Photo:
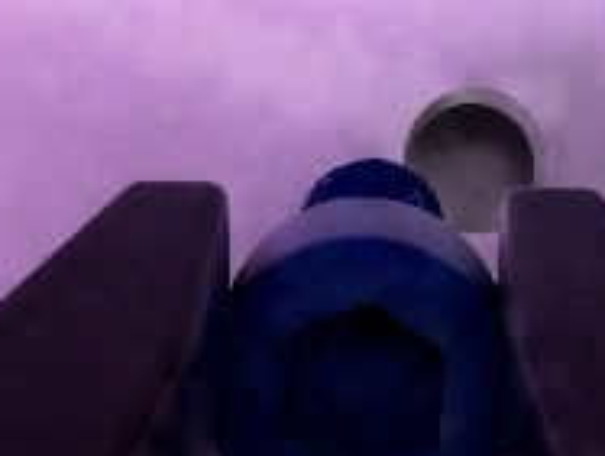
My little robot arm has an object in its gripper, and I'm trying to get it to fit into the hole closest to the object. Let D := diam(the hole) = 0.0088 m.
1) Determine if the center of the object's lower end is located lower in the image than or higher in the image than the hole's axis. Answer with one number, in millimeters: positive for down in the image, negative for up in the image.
4.4

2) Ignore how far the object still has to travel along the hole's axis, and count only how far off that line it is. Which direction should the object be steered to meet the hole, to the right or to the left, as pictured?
It should be steered to the right.

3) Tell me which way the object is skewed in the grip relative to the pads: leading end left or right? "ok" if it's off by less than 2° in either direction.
ok

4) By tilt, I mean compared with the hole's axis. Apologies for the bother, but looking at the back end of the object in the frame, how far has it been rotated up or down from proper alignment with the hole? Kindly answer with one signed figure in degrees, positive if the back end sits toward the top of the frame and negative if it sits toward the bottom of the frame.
-13°

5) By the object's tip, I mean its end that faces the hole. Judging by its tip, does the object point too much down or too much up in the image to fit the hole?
up

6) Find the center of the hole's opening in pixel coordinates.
(476, 159)

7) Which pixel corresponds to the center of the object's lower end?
(371, 229)

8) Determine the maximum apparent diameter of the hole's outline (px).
144

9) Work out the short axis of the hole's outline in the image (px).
139

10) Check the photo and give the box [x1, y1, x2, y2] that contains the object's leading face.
[297, 156, 445, 303]

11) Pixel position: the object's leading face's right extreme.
(445, 229)

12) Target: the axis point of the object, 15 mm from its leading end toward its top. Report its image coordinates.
(364, 301)

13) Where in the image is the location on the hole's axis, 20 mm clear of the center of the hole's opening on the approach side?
(486, 145)

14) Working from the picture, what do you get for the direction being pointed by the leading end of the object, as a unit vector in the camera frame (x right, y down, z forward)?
[-0.04, -0.03, 1.00]

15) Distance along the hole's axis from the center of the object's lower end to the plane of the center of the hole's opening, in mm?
Unclear when looking along the axis: about 11 to 23 mm. A side view would settle it.

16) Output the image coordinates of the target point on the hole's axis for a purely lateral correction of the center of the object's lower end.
(482, 151)

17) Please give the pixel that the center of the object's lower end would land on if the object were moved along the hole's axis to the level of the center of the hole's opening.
(377, 229)

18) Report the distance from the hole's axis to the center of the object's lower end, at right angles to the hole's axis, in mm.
7.6
